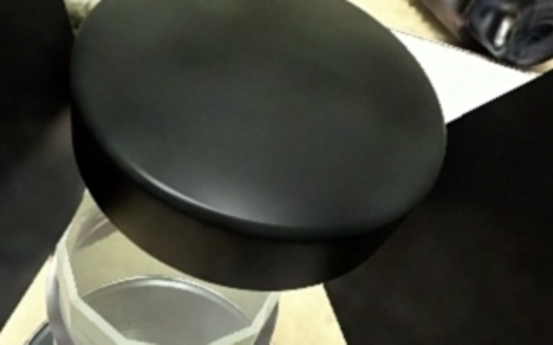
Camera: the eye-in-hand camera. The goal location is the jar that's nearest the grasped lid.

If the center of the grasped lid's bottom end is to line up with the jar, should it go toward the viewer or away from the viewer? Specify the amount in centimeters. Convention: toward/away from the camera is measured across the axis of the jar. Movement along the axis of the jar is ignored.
away, 0.04 cm

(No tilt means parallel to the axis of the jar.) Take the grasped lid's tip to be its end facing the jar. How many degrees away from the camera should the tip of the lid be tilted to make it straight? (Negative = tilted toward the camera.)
-7.8°

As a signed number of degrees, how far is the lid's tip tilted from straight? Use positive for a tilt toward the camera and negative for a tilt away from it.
-7.8°

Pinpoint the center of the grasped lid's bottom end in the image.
(243,123)

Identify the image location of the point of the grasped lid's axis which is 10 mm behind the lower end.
(259,77)

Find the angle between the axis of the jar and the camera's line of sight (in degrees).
35.5°

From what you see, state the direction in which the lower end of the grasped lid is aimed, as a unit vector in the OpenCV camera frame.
[-0.18, 0.71, 0.68]

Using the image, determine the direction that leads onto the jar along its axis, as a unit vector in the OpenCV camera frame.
[-0.19, 0.80, 0.57]

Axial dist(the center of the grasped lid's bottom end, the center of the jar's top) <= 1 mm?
no

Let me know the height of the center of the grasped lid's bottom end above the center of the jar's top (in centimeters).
3.17 cm

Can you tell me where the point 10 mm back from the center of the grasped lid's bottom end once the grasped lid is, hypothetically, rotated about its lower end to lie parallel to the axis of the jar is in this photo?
(258,70)

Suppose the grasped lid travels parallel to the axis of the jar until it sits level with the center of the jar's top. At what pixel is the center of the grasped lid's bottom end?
(206,245)
